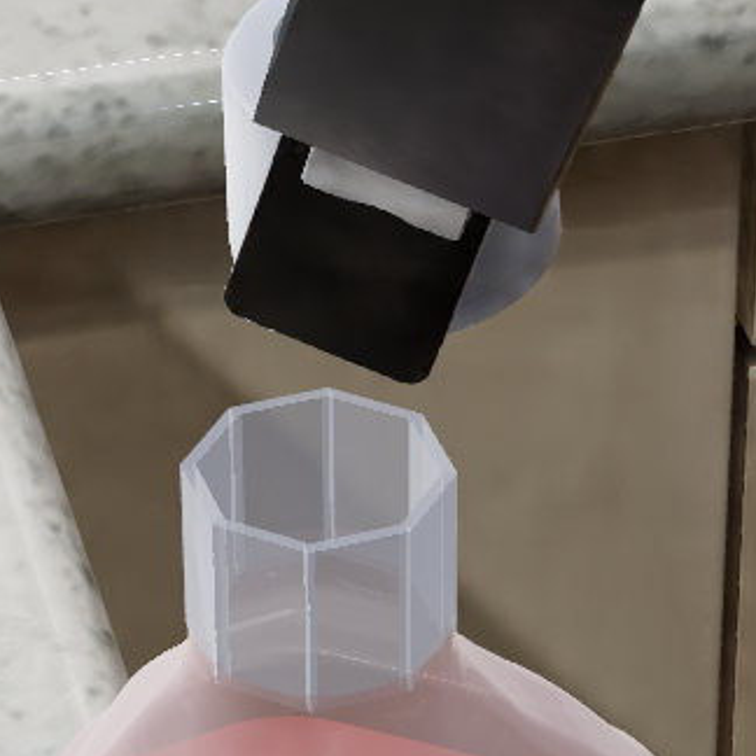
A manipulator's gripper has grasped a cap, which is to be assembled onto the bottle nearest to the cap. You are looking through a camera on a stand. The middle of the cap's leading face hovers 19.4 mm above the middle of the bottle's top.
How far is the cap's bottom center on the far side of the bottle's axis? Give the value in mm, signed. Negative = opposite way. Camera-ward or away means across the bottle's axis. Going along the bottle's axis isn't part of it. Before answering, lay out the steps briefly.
Bottom at (396, 237), bottle at (318, 468)
Gap along the axis ≈ 19.4 mm
Pushed straight on, it lands at (396, 397)
Its miss has a component of 69.7 px away from the camera
Scale that way ≈ 5.93 px/mm
Offset = 69.7 / 5.93 = 11.8 mm
Answer: 11.8

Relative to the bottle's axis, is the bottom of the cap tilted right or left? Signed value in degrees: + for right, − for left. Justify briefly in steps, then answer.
Bottom at (396, 237)
10 mm back along its center line: (387, 157)
If it were straight, that would be at (396, 152)
The difference has a component of 9.2 px left
At about 10.28 px/mm, that's 9.2 / 10.28 = 0.9 mm
Its top leans asin(0.9 / 10) = 5° that way, so its bottom points right
Answer: 5

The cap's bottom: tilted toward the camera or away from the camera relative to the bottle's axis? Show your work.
Bottom at (396, 237)
10 mm back along its center line: (387, 157)
If it were straight, that would be at (396, 152)
The difference has a component of 4.5 px toward the camera
At about 5.7 px/mm, that's 4.5 / 5.7 = 0.8 mm
Its top leans asin(0.8 / 10) = 5° that way, so its bottom points away from the camera
Answer: away

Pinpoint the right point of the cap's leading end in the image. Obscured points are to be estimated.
(563, 224)

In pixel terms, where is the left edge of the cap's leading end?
(230, 251)

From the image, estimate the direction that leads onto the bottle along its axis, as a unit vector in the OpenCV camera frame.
[0.02, 0.76, 0.65]
